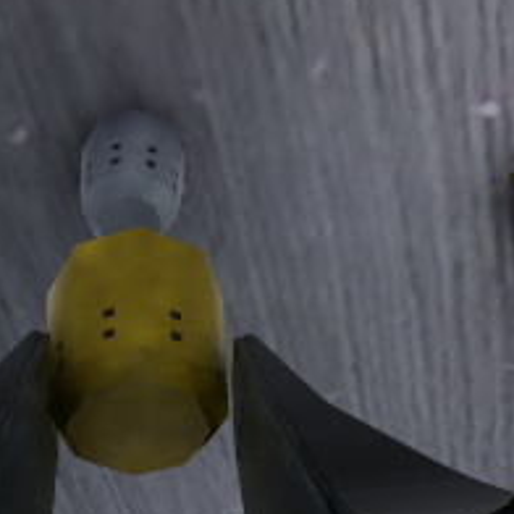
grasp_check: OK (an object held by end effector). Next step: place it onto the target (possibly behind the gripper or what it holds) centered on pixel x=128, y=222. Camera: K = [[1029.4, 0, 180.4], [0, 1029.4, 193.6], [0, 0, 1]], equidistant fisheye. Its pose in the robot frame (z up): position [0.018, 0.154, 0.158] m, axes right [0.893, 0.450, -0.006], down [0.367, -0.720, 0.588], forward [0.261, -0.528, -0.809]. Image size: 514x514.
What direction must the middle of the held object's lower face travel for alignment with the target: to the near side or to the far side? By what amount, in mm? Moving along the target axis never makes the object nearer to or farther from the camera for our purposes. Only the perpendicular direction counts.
0.0 mm
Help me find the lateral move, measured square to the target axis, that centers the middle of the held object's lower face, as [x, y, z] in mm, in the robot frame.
[-1.8, -0.7, 0.0]
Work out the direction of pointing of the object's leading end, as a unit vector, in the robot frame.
[-0.03, -0.05, -1.00]
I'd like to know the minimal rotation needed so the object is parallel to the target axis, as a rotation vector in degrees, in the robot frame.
[3, -2, 0]
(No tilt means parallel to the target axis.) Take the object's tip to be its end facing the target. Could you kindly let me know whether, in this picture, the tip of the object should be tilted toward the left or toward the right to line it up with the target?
The tip should be tilted toward the right.
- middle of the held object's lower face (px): (135, 296)
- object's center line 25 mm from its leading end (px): (138, 413)
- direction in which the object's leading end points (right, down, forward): [-0.05, -0.56, 0.83]
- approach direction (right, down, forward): [0.01, -0.59, 0.81]
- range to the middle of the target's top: 17.3 cm
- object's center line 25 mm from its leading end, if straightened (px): (128, 417)
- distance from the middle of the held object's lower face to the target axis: 1.9 mm
